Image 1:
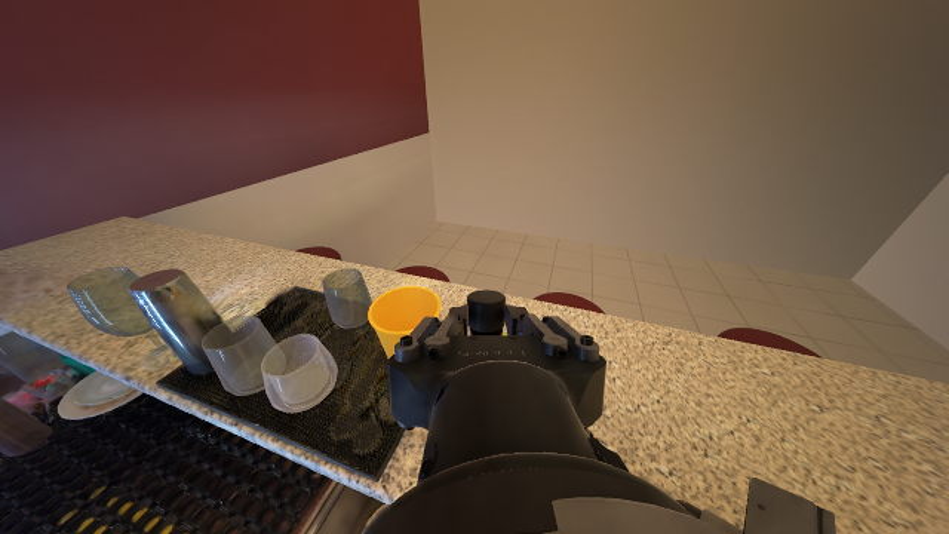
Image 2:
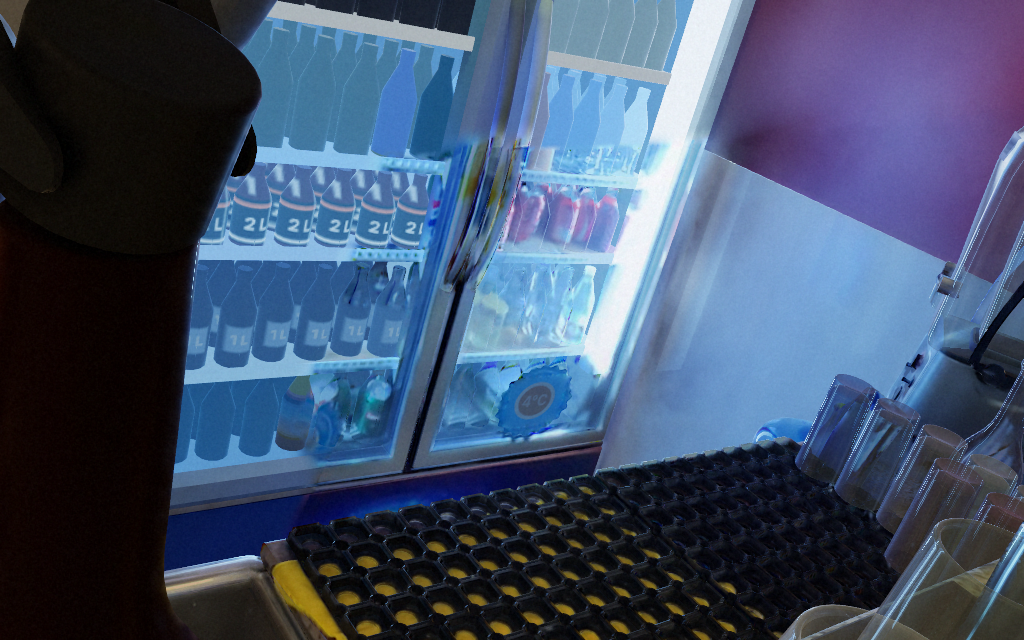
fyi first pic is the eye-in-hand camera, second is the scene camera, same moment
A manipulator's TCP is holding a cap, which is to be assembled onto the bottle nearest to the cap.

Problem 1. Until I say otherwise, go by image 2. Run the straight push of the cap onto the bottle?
Not yet. Tilt the cap's back end 9.9° left and 14.7° away from the camera, pivoting on its lower end. Shift the cap 1 mm toward the camera. Then slide it straight on.
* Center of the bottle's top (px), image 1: (486, 326)
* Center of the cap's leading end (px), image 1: (486, 323)
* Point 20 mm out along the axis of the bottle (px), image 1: (486, 308)
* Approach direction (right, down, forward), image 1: [0.00, 0.84, 0.54]
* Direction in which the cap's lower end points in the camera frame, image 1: [0.00, 0.96, 0.26]
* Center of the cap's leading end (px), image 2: (105, 185)
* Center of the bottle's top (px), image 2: (103, 217)
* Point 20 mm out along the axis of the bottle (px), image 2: (115, 84)
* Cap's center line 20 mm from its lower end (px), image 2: (144, 69)
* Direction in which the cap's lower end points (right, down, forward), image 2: [-0.48, 0.72, 0.50]
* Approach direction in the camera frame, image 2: [-0.25, 0.89, 0.38]
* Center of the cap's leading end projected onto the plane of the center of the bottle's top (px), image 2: (103, 215)
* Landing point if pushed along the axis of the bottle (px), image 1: (485, 327)
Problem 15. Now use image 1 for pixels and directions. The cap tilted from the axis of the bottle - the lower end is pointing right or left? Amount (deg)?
Right, 1.2°
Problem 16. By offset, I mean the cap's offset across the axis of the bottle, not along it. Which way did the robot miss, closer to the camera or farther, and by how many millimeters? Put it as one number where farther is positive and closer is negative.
-1 mm
